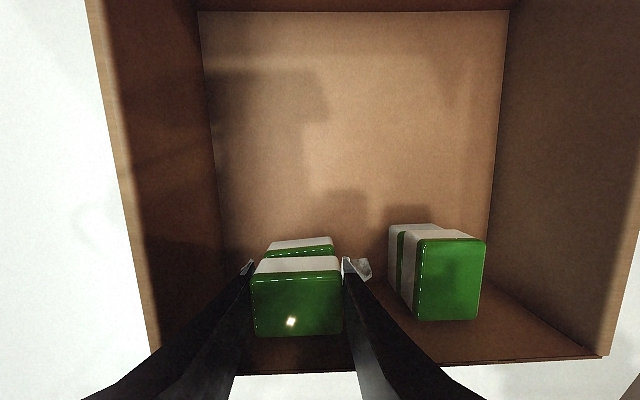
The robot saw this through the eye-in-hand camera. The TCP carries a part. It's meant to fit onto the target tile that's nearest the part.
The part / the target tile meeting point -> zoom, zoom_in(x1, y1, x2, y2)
zoom_in(230, 210, 360, 340)
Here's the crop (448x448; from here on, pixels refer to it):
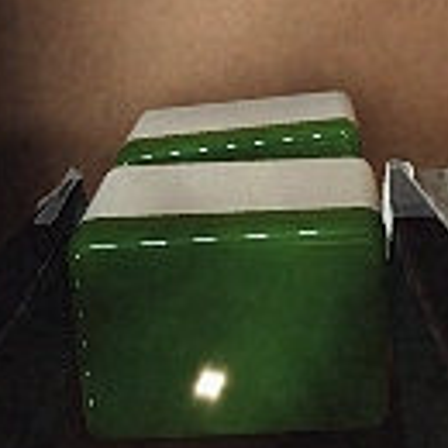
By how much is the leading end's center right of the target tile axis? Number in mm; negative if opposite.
0
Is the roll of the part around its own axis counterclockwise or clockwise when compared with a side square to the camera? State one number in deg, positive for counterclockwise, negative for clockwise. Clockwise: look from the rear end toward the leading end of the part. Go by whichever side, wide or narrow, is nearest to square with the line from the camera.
9
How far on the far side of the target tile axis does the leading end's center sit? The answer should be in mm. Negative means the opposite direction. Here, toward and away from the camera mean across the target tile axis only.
0
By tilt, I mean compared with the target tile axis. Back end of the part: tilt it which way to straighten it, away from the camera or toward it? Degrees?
Toward the camera, 3°
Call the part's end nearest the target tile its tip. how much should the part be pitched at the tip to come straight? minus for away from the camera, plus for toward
-3°
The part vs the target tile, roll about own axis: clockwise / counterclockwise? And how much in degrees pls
3° clockwise
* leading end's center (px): [243, 245]
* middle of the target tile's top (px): [245, 227]
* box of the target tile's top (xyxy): [111, 129, 374, 321]
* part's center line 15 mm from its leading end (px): [236, 307]
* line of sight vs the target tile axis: 31°
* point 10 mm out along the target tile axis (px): [241, 261]
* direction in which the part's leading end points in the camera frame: [-0.02, -0.20, 0.98]
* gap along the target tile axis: 6 mm
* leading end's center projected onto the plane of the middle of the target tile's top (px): [246, 226]
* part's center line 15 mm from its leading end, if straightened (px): [236, 303]
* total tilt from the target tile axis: 3°
